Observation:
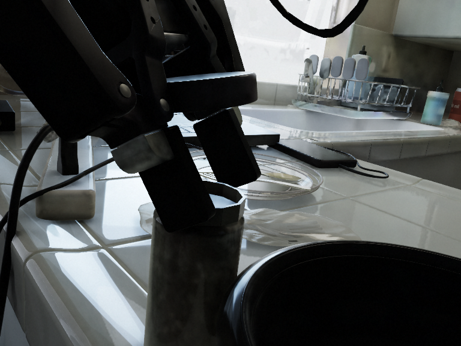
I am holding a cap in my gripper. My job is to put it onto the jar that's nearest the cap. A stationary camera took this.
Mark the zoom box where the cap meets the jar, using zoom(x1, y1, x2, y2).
zoom(100, 30, 290, 220)
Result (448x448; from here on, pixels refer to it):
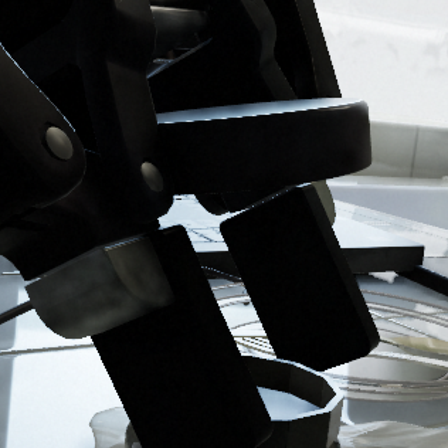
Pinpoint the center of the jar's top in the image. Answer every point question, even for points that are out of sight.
[240, 382]
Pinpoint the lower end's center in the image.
[245, 174]
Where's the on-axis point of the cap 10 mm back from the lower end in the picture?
[239, 116]
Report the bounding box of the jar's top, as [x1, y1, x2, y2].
[136, 351, 342, 420]
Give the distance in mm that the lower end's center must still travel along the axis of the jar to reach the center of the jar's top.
38.2 mm
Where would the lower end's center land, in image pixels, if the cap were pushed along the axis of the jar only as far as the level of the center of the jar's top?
[224, 380]
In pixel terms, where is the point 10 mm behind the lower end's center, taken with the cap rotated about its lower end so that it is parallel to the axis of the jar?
[250, 116]
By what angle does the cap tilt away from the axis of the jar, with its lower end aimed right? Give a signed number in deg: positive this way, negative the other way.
12
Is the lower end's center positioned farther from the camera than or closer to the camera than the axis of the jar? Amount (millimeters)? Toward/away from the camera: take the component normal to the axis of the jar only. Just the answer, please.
farther, 0.3 mm
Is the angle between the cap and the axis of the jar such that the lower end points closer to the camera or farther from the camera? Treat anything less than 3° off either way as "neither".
neither
